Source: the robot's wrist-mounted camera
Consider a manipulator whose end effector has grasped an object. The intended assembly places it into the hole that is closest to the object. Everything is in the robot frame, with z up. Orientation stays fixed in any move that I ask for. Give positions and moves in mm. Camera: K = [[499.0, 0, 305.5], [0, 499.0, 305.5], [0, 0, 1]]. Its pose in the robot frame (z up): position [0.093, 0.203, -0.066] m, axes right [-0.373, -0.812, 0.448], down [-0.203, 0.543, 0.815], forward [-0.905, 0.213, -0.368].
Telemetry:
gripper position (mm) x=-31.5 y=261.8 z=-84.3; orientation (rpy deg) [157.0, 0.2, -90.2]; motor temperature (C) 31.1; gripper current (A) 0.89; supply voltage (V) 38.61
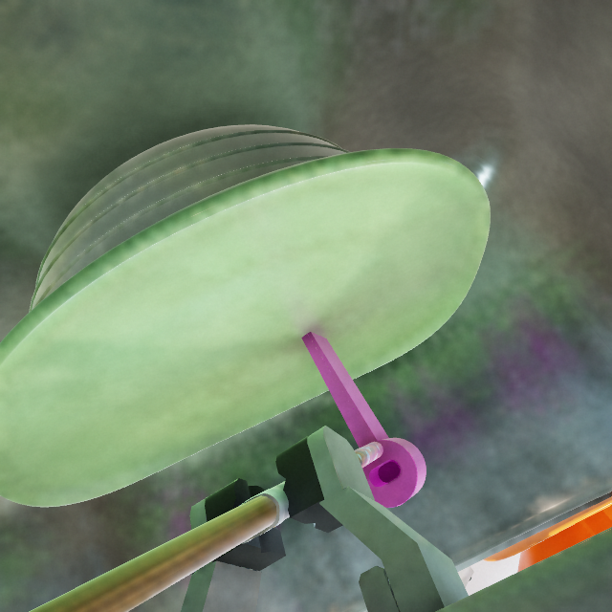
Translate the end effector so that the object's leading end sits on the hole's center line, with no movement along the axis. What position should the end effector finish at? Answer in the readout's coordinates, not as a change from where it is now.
x=-31.5 y=260.3 z=-74.1

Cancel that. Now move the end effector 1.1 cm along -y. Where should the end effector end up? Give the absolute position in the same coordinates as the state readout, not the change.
x=-31.5 y=250.8 z=-84.3
